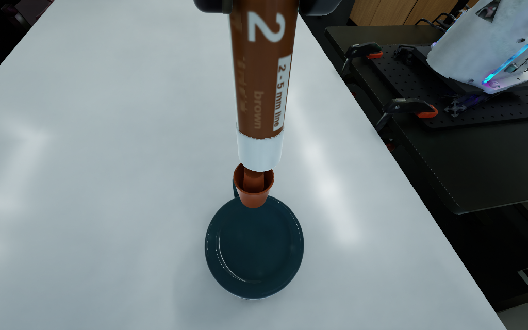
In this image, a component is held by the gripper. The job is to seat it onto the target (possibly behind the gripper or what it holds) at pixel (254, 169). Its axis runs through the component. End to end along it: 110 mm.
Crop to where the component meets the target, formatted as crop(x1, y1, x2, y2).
crop(220, 100, 320, 200)
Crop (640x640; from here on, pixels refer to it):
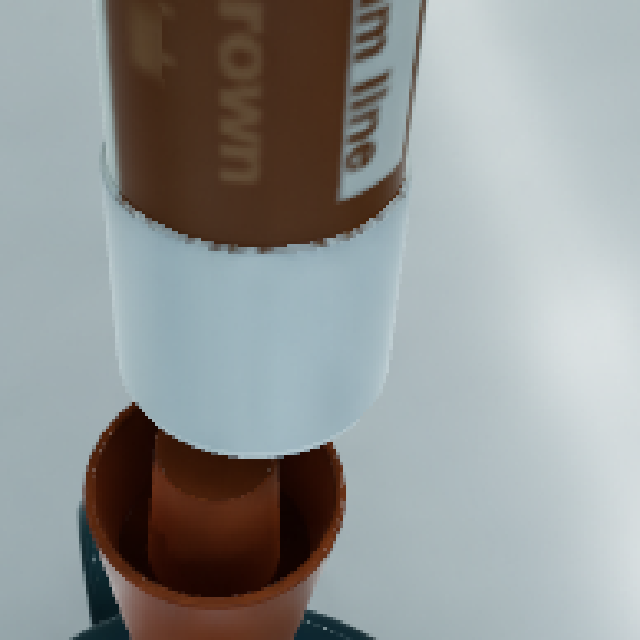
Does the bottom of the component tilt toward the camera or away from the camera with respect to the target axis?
Toward
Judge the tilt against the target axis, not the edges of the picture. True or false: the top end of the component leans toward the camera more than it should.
False
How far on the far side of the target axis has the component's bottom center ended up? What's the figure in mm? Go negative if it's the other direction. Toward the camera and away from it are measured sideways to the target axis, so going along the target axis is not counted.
3.7
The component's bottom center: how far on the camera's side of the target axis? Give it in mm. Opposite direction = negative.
-3.7
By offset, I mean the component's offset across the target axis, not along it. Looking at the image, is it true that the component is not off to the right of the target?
No
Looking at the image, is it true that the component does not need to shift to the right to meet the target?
Yes
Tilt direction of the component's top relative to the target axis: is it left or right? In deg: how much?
2° left
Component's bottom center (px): (253, 363)
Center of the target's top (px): (216, 446)
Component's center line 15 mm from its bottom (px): (258, 177)
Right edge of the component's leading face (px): (387, 368)
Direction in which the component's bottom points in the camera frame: [-0.03, 0.68, 0.73]
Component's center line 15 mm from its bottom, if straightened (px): (264, 212)
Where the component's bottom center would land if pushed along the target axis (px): (250, 402)
